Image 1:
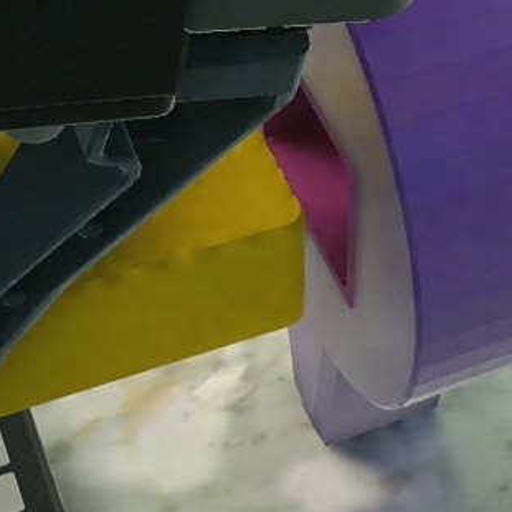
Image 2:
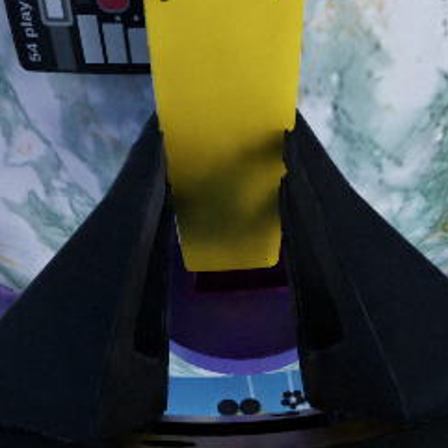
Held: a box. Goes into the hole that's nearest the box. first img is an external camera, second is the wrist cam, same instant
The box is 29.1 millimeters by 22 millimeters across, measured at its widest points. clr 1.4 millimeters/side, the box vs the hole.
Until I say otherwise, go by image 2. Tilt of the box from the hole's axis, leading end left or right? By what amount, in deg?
0 degrees

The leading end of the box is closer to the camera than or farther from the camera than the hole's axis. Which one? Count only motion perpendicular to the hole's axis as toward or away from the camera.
Farther

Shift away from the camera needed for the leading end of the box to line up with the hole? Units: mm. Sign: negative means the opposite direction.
-2.9

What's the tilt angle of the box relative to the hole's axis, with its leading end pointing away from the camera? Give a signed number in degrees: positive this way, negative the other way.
+1

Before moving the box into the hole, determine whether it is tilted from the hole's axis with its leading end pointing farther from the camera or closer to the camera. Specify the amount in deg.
Farther, 1 degree
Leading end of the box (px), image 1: (271, 198)
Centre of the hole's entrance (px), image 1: (302, 153)
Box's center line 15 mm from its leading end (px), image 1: (165, 227)
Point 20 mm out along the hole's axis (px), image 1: (162, 192)
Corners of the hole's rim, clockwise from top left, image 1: (257, 10), (349, 170), (346, 292), (263, 138)
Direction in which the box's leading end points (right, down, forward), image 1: [0.90, -0.29, 0.32]
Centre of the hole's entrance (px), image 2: (241, 259)
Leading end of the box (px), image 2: (229, 244)
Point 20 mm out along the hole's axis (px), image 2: (240, 229)
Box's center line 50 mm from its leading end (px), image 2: (226, 146)
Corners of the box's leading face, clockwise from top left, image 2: (185, 220), (268, 215), (277, 267), (186, 273)
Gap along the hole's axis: 6.1 mm
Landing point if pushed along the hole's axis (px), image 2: (229, 252)
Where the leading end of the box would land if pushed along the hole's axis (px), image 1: (312, 186)

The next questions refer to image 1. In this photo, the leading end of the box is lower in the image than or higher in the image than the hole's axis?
Lower

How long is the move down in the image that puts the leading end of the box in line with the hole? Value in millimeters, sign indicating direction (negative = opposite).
-4.8
